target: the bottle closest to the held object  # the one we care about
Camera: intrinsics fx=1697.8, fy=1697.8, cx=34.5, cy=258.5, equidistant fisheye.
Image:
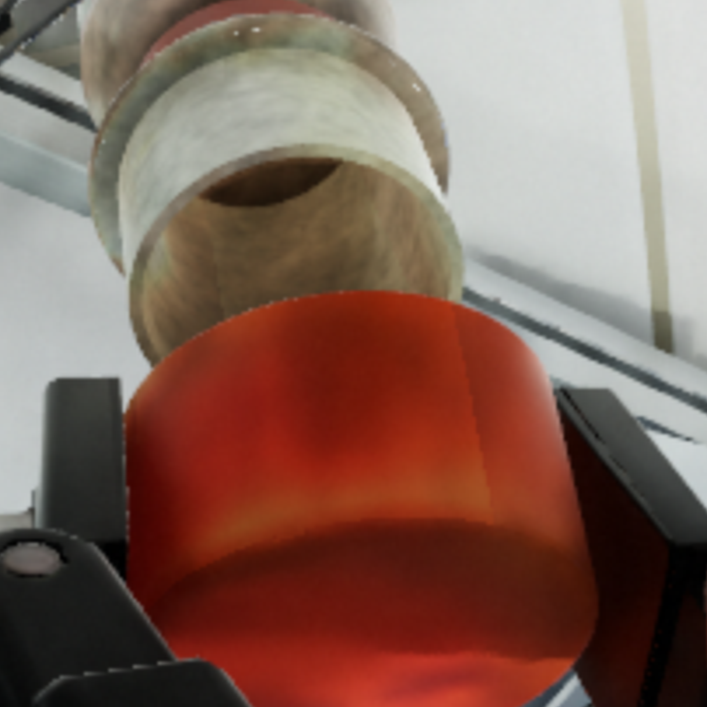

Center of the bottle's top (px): (298, 292)
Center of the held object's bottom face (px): (336, 434)
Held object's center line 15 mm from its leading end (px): (353, 564)
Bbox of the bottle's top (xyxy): [126, 142, 464, 427]
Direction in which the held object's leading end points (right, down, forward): [0.01, -0.73, 0.68]
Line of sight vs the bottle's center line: 35.4°
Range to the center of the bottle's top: 18.9 cm
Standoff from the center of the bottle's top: 27.2 mm
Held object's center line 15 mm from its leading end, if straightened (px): (361, 538)
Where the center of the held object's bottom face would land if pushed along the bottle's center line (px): (299, 279)
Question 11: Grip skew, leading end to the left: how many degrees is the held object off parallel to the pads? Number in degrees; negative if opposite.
1.2
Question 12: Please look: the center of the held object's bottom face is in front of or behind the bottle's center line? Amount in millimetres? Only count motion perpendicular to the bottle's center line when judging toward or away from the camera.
In front, 1.7 mm
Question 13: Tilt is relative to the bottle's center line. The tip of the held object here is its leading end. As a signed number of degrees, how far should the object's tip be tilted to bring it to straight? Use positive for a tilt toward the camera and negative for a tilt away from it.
-13.2°
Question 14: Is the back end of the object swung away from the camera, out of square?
Yes
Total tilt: 14.0°
